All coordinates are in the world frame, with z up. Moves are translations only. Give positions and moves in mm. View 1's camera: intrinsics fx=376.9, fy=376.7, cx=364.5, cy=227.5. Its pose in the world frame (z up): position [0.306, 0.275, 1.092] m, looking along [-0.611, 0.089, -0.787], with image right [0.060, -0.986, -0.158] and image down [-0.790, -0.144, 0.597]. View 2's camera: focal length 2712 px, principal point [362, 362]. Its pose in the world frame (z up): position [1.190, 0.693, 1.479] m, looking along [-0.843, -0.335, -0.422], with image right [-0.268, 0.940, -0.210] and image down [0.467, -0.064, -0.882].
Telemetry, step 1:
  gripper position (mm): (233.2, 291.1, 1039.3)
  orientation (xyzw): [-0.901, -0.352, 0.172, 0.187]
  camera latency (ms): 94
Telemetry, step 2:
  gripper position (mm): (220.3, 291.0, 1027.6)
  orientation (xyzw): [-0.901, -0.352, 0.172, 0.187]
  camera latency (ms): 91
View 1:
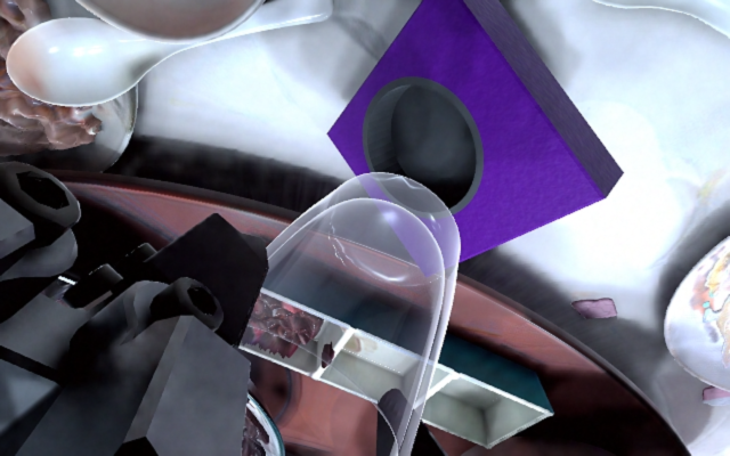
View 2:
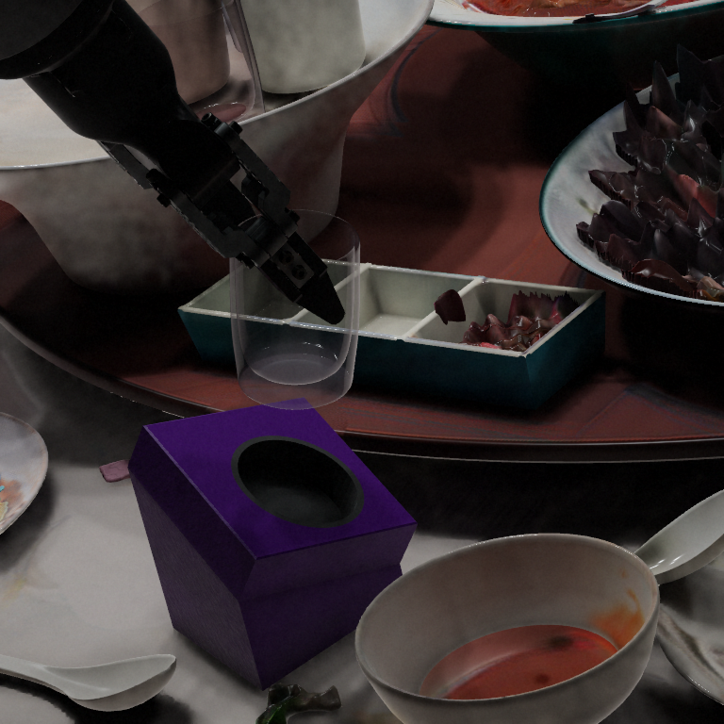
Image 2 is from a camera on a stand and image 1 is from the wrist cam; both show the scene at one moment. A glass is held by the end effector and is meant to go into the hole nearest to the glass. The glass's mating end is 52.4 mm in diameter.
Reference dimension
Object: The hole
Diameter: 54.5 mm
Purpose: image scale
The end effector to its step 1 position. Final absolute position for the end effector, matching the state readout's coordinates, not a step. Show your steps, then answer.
Now at (220.3, 291.0, 1027.6)
Move by (12.9, 0.1, 11.7)
x: 220.3 + 12.9 = 233.2
y: 291.0 + 0.1 = 291.1
z: 1027.6 + 11.7 = 1039.3
Answer: (233.2, 291.1, 1039.3)
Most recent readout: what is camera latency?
91 ms
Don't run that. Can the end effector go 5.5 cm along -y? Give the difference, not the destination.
(0.0, -55.0, 0.0)
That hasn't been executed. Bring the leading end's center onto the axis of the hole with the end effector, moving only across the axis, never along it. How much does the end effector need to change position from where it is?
(11.8, 15.5, -9.9)
